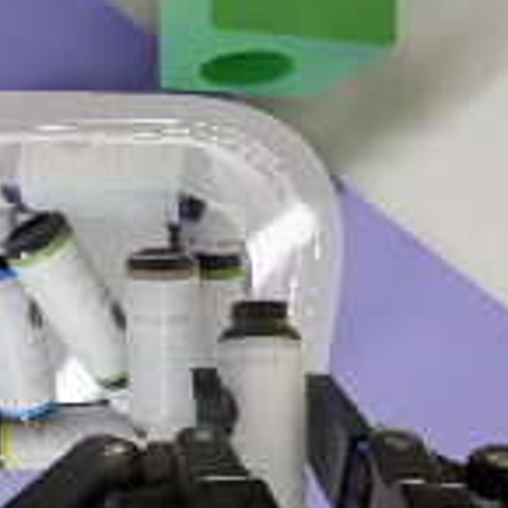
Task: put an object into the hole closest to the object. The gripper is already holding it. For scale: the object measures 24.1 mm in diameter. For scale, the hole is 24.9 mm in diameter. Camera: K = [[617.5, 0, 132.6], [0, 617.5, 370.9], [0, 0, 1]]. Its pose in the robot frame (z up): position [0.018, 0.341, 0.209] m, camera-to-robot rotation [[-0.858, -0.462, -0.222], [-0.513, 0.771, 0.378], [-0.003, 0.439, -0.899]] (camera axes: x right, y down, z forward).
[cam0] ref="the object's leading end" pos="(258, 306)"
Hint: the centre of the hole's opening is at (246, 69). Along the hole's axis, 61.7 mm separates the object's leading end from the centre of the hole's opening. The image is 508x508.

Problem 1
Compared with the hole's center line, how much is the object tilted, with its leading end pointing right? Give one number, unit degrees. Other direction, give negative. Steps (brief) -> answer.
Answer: Leading end at (258, 306)
30 mm back along its center line: (260, 414)
If it were straight, that would be at (257, 413)
The difference has a component of 2.4 px right
At about 3.68 px/mm, that's 2.4 / 3.68 = 0.7 mm
Its tail end leans asin(0.7 / 30) = 1° that way, so its leading end points left
Answer: -1
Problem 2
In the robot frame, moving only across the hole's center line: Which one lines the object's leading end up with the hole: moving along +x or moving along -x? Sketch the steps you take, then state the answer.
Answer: Move right ≈ -3.9 mm, along [-0.81, -0.57, 0.17]
Move farther from the camera ≈ -3.4 mm, along [-0.32, 0.18, -0.93]
x: -3.9 × -0.81 + -3.4 × -0.32 = 4.2 mm
Answer: +x
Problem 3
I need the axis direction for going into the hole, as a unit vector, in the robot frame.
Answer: [0.50, -0.80, -0.33]
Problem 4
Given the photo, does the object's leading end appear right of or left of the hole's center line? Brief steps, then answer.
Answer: Leading end at (258, 306), hole at (246, 69)
Gap along the axis ≈ 61.7 mm
Pushed straight in, it lands at (261, 72)
Its miss has a component of 15.0 px right
Scale that way ≈ 3.88 px/mm
Offset = 15.0 / 3.88 = 3.9 mm
Answer: right
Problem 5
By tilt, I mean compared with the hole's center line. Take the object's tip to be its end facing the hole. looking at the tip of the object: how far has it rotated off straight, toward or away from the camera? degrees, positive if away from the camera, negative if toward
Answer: +14°
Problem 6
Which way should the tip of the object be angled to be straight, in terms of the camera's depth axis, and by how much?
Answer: Toward the camera, 14°
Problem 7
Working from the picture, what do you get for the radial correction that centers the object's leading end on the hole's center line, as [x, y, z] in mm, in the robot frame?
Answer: [4.2, 1.6, 2.5]
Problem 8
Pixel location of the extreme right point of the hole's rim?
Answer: (295, 65)
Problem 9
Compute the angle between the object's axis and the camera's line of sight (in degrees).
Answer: 77 deg
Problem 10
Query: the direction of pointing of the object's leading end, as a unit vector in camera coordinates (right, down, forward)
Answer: [0.01, -0.99, 0.13]
